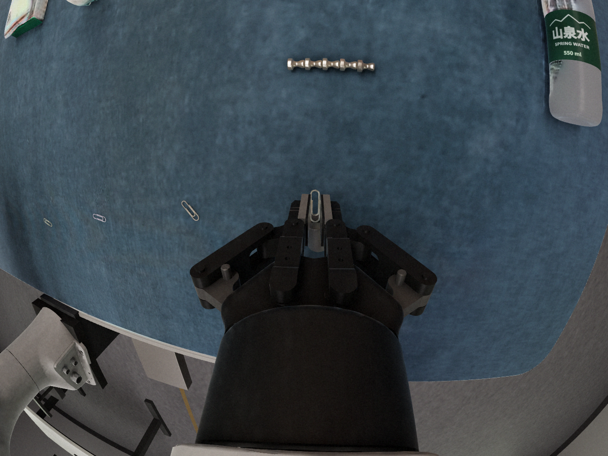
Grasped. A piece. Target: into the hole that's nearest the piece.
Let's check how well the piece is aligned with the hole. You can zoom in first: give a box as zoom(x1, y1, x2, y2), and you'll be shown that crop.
zoom(270, 160, 370, 260)
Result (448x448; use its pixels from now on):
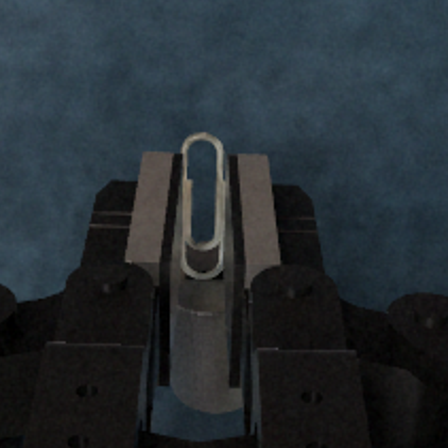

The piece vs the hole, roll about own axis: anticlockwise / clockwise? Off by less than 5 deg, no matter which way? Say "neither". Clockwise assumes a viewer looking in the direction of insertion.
neither

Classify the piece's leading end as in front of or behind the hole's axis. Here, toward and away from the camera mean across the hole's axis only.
In front

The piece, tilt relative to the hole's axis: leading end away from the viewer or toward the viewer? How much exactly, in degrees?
Toward, 11 deg

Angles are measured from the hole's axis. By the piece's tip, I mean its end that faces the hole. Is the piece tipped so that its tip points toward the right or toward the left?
Its tip points toward the left.

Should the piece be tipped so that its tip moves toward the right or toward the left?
Its tip should move toward the right.

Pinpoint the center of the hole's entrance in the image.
(210, 275)

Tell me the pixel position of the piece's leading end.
(201, 278)

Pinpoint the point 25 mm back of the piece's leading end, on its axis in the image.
(205, 152)

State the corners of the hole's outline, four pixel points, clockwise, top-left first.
(184, 270), (237, 270), (237, 280), (183, 280)

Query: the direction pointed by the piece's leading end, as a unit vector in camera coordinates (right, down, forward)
[0.00, 0.83, 0.56]

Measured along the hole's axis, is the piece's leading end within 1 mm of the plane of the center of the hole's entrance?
Yes

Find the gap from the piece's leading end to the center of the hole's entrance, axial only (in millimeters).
0.8 mm

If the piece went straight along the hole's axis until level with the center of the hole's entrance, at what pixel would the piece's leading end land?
(202, 281)
